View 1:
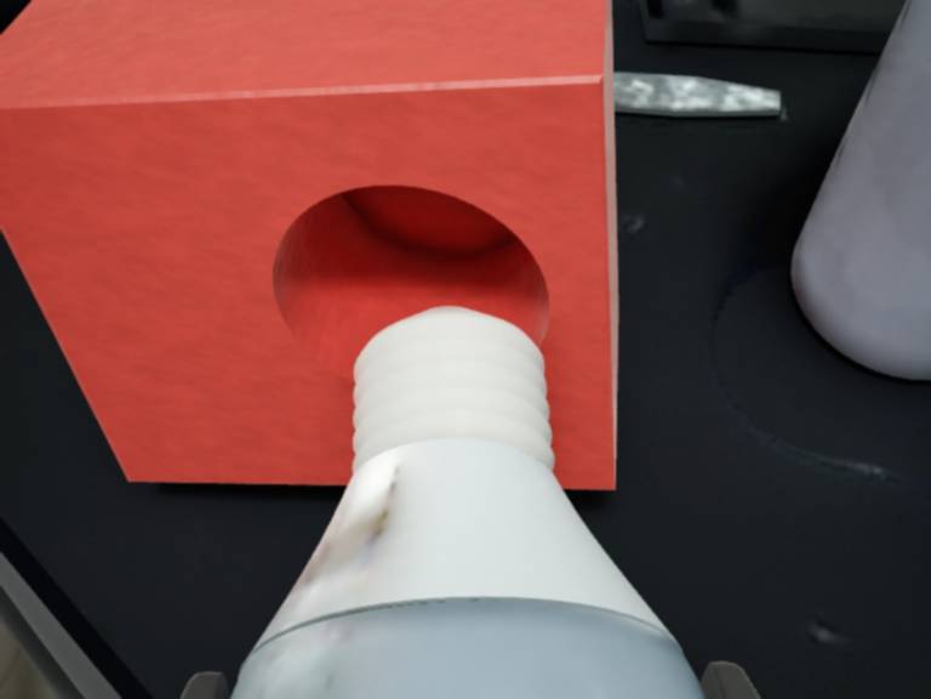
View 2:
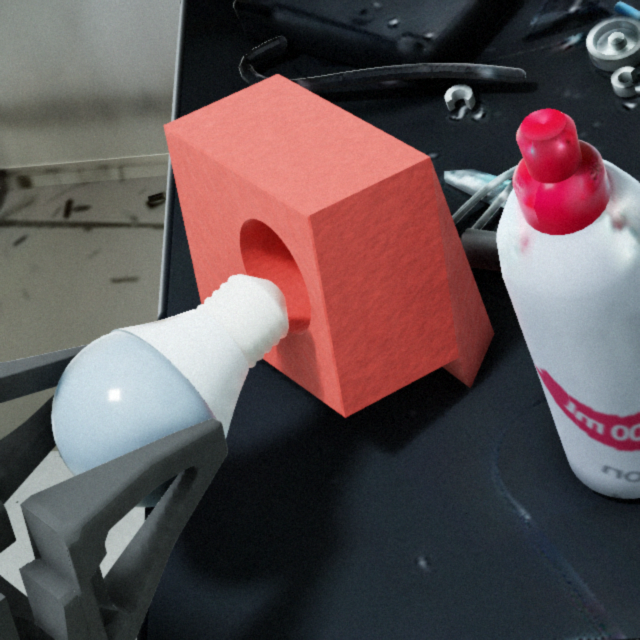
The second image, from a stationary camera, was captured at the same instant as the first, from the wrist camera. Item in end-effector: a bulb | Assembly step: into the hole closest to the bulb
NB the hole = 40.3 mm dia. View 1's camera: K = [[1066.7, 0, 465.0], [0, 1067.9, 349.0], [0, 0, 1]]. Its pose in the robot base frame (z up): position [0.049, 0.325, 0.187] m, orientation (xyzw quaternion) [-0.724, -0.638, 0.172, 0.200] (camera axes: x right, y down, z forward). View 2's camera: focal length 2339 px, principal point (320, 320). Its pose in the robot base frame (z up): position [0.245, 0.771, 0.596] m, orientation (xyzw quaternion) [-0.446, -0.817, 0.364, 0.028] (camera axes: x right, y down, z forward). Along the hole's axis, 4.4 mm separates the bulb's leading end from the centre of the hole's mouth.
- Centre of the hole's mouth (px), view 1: (409, 302)
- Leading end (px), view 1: (447, 327)
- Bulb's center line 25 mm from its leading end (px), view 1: (454, 487)
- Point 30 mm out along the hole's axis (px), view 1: (372, 461)
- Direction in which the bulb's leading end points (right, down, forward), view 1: [-0.05, -0.83, 0.56]
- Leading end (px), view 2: (274, 291)
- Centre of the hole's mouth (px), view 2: (274, 276)
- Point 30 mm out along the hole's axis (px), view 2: (196, 315)
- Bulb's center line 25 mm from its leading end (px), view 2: (219, 342)
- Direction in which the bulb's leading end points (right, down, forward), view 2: [0.68, -0.64, 0.37]
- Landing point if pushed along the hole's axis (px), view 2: (285, 286)
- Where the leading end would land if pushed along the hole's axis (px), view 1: (451, 306)

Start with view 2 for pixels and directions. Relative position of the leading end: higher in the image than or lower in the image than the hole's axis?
Lower

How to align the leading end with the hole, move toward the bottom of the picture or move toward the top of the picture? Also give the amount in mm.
4 mm up

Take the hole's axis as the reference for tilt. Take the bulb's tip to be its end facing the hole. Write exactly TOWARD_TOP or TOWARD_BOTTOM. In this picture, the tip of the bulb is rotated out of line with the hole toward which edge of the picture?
TOWARD_TOP

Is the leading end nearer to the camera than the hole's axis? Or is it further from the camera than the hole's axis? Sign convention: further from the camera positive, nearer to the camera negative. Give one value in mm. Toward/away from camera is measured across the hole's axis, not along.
-4

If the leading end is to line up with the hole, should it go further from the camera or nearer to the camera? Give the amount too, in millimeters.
4 mm further

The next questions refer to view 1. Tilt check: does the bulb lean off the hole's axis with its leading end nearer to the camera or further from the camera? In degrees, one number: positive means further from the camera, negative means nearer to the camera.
-10.6

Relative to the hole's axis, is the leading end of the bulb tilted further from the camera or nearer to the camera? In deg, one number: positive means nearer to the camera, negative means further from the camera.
10.6
